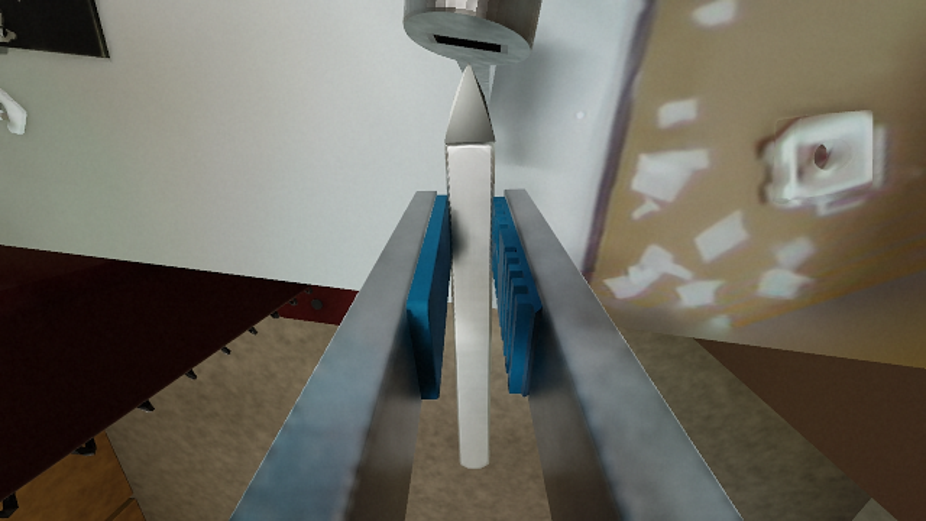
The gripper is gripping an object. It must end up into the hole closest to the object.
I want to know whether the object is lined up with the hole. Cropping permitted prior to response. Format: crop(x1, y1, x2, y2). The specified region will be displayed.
crop(300, 0, 590, 290)
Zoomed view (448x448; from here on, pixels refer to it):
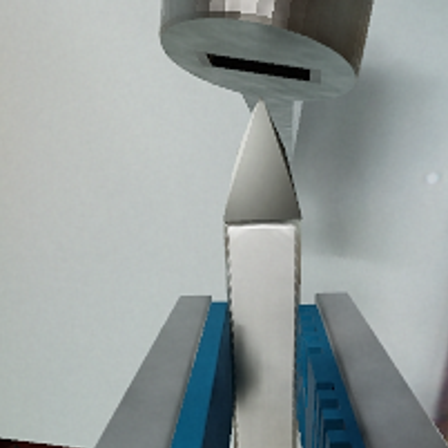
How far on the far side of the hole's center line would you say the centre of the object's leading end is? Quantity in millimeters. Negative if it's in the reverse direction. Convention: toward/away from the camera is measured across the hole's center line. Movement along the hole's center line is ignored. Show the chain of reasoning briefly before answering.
Leading end at [260, 94], hole at [259, 67]
Gap along the axis ≈ 3.2 mm
Pushed straight in, it lands at [264, 68]
Its miss has a component of 0.3 px nearer to the camera
Scale that way ≈ 2.5 px/mm
Offset = 0.3 / 2.5 = 0.1 mm
Answer: -0.1
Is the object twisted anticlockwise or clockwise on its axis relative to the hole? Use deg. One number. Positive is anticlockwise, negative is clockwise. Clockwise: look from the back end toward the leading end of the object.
-6
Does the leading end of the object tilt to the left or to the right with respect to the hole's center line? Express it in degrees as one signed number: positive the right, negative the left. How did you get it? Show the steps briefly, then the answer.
Leading end at [260, 94]
50 mm back along its center line: [265, 406]
If it were straight, that would be at [215, 408]
The difference has a component of 49.7 px to the right
At about 5.28 px/mm, that's 49.7 / 5.28 = 9.4 mm
Its back end leans asin(9.4 / 50) = 11° that way, so its leading end points to the left
Answer: -11
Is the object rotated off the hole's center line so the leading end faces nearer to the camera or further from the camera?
nearer
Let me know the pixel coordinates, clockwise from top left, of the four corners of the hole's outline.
[205, 53], [310, 69], [309, 81], [212, 66]
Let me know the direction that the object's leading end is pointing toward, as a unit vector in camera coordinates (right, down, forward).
[-0.03, -0.92, -0.40]
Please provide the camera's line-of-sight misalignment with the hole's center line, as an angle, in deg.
73
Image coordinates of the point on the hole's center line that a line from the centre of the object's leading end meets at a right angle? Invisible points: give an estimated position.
[255, 93]
